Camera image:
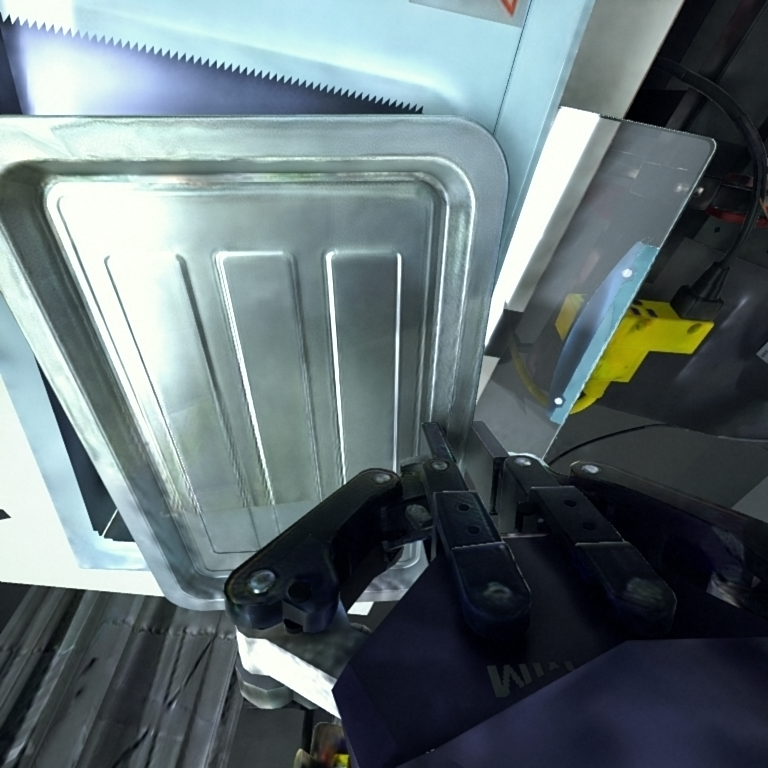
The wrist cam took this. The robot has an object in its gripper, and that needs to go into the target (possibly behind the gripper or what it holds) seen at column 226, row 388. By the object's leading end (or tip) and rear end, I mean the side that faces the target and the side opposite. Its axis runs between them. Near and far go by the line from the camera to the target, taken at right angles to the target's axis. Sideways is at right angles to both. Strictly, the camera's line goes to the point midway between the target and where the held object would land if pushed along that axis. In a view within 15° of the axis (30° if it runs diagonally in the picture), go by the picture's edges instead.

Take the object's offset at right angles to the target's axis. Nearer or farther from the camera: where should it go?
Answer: nearer

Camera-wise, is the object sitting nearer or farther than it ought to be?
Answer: farther

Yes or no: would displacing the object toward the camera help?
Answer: Yes

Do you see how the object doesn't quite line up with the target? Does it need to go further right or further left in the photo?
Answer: It needs to go further left.

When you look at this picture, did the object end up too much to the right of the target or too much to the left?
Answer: right

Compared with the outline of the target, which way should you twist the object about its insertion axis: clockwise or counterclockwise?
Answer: Twist it clockwise.

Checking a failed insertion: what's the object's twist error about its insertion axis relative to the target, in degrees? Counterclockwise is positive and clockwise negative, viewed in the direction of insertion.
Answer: 10°
